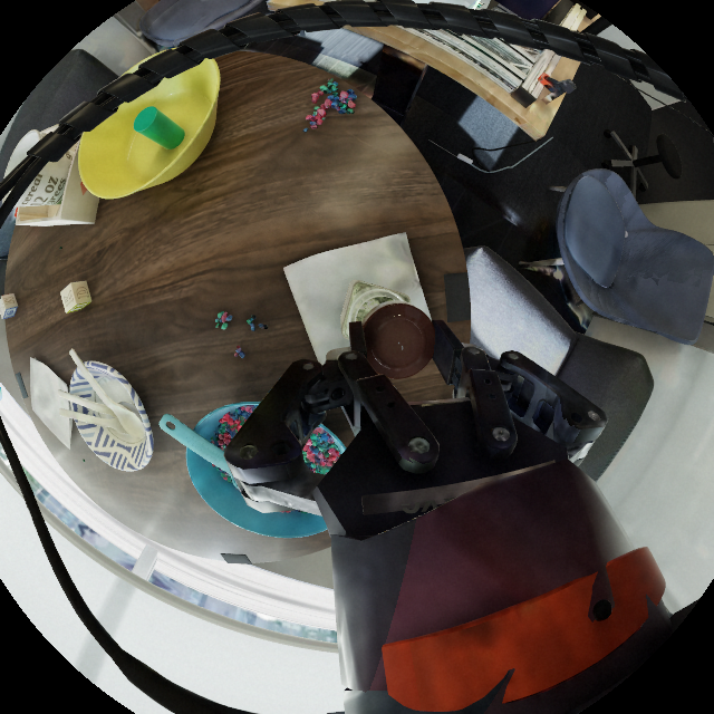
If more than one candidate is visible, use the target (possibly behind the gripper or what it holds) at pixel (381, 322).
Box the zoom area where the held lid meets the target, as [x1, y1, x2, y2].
[320, 240, 470, 390]
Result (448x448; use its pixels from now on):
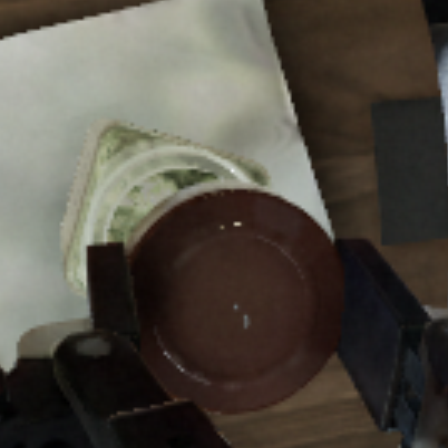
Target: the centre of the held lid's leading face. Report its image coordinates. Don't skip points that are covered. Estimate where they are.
[225, 290]
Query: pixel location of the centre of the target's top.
[184, 246]
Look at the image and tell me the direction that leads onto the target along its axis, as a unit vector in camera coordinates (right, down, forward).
[-0.06, -0.28, 0.96]
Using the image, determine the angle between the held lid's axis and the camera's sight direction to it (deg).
17
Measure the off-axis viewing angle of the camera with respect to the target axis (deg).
12
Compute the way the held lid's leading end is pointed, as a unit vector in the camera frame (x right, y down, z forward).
[-0.03, -0.31, 0.95]
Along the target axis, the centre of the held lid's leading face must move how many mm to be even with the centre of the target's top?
Unclear from nearly end-on: roughly 0 to 9 mm. A look from the side would settle it.
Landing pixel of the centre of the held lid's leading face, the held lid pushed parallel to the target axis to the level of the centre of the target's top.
[220, 285]
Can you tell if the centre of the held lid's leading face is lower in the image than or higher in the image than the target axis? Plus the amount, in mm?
8.2 mm lower
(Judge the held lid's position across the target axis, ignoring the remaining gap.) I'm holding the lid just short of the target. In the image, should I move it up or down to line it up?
up
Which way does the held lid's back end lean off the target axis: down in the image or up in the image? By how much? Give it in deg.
2 degrees down
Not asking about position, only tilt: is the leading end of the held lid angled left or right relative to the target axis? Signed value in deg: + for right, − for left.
1
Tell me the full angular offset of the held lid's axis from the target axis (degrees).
2
